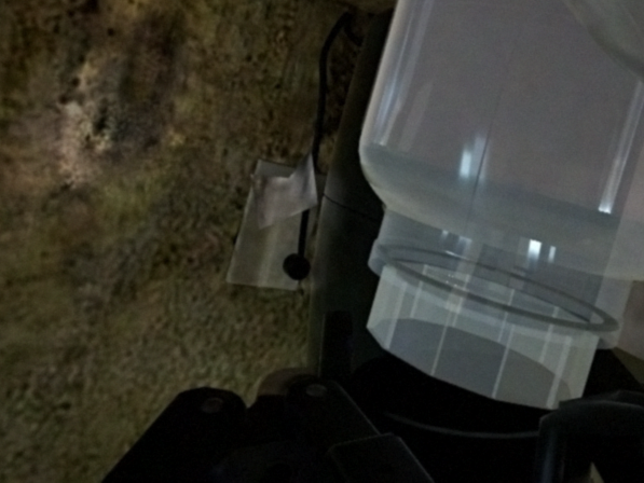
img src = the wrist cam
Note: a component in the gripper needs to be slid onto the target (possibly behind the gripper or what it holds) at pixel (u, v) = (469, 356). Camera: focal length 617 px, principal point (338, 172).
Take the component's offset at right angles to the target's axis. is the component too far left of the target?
no

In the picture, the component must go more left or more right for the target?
More left

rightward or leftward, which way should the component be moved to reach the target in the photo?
leftward

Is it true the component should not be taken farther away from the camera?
Yes

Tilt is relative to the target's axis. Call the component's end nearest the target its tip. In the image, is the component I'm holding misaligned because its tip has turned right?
No
